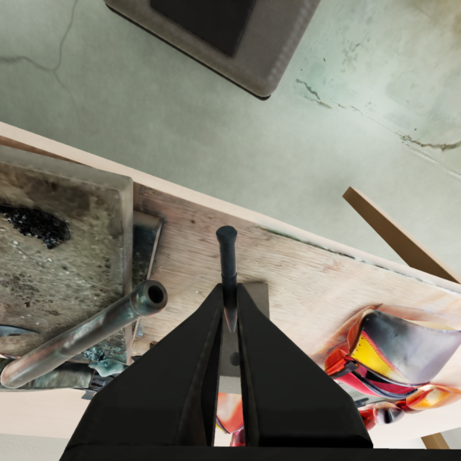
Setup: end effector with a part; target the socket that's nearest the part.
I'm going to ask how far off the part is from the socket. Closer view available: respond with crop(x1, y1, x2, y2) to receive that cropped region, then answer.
crop(180, 270, 290, 380)
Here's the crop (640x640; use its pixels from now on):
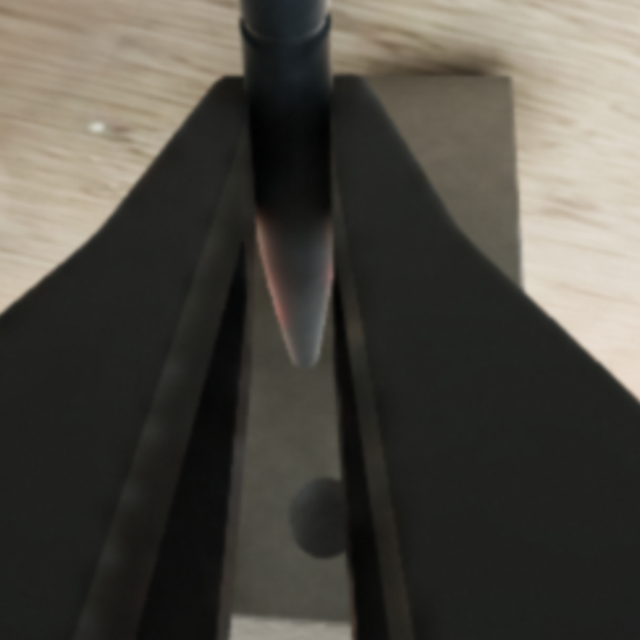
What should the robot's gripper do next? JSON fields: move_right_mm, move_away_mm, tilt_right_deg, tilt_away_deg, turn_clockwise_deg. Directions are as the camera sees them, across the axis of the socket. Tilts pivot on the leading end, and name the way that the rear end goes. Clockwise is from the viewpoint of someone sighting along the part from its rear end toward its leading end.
{"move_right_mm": -1.0, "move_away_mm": -3.8, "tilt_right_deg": -4, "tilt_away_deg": 0, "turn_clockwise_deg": 0}
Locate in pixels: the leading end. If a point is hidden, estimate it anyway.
[304, 355]
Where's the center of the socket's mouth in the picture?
[325, 517]
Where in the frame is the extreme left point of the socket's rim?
[288, 525]
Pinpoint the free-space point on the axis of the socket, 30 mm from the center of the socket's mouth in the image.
[300, 388]
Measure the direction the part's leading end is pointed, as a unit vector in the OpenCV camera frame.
[0.03, 0.82, 0.58]
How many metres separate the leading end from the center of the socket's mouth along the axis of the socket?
0.029 m
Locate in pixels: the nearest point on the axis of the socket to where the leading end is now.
[301, 391]
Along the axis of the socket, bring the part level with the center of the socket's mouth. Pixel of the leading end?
[327, 482]
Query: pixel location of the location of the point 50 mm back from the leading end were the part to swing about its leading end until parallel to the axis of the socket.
[247, 43]
